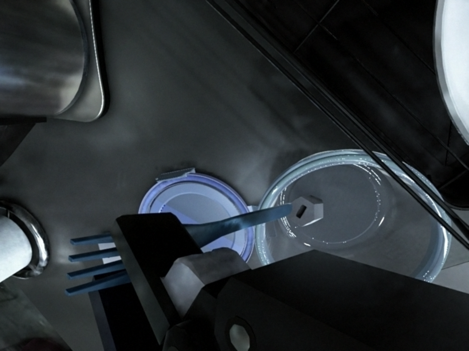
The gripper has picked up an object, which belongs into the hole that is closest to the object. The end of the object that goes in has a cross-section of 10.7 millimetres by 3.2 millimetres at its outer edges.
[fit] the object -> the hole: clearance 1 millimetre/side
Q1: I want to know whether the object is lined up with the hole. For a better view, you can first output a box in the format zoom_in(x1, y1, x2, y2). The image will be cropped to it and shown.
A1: zoom_in(240, 160, 340, 260)
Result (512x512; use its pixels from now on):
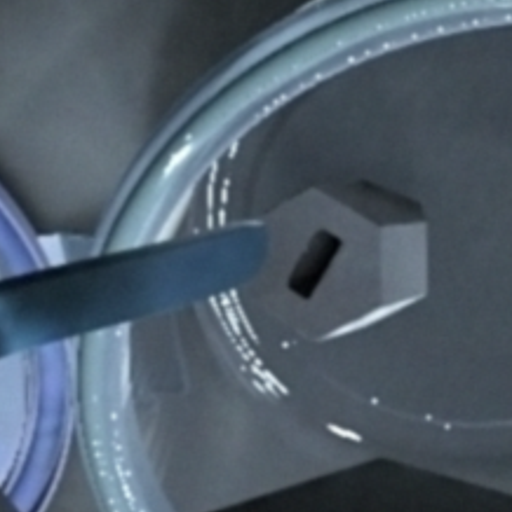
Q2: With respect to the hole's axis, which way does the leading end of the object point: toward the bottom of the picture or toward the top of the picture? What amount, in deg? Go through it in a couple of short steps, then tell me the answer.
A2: Leading end at x=261, y=247
50 mm back along its center line: x=120, y=286
If it were straight, that would be at x=130, y=261
The difference has a component of 23.1 px toward the bottom of the picture
At about 7.71 px/mm, that's 23.1 / 7.71 = 3.0 mm
Its back end leans asin(3.0 / 50) = 3° that way, so its leading end points toward the top of the picture
=> 3° up
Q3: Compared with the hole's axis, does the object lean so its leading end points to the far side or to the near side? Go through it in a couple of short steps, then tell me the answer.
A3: If it were straight, the object would be seen about 20° from end-on
It's seen about 22° from end-on
Its back end leans 22 - 20 = 2° to the far side, so its leading end points to the near side
=> near side
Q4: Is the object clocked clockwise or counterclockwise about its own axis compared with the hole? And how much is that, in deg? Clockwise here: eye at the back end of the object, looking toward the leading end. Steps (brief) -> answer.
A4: Across its leading end, its midline runs from x=257, y=265 to x=265, y=228
Matched to the hole, that would run from x=252, y=263 to x=269, y=231
So it's rolled about 15° counterclockwise
=> 15° counterclockwise
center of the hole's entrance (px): x=313, y=263
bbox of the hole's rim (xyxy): [287, 229, 341, 298]
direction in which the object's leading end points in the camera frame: [0.56, 0.01, 0.83]
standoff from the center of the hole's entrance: 24.0 mm
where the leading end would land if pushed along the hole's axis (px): x=306, y=241
